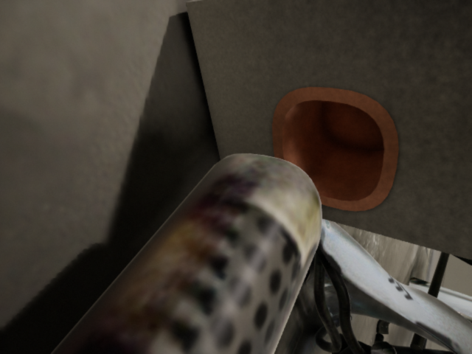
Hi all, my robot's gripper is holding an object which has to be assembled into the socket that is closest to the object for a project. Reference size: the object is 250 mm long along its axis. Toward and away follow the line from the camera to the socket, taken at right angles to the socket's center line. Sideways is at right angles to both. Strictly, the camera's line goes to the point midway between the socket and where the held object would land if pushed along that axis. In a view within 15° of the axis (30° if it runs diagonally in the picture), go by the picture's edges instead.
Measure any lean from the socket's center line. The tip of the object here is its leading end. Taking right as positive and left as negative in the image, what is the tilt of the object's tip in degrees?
-6°

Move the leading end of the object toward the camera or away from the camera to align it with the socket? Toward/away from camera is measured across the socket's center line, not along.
Away

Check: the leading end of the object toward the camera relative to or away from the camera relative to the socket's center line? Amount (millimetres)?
Toward, 1.9 mm
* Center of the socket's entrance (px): [328, 153]
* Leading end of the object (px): [272, 196]
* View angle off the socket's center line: 37°
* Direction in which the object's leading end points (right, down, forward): [0.47, -0.60, 0.65]
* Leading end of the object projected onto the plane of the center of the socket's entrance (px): [319, 141]
